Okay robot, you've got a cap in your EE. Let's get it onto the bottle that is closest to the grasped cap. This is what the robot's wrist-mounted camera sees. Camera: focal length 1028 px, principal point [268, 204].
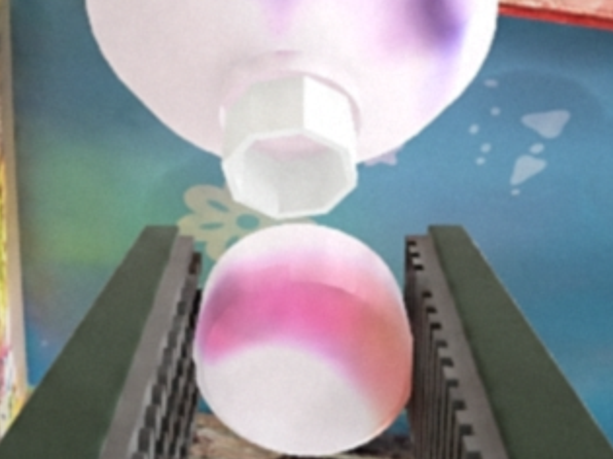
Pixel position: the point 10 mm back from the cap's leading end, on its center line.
[303, 349]
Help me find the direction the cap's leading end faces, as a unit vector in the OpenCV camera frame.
[0.03, -0.33, 0.94]
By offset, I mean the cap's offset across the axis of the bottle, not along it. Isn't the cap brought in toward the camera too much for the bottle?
Yes
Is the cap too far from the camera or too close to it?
Too close to the camera, by 9 mm.
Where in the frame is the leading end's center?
[302, 315]
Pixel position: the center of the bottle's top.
[289, 175]
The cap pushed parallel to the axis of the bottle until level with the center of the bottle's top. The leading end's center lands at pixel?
[305, 137]
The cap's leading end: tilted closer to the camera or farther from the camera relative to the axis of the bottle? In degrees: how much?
30 deg farther
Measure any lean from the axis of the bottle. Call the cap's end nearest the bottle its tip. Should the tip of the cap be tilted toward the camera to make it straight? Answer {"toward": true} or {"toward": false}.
{"toward": true}
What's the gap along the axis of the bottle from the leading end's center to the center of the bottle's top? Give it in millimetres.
34 mm
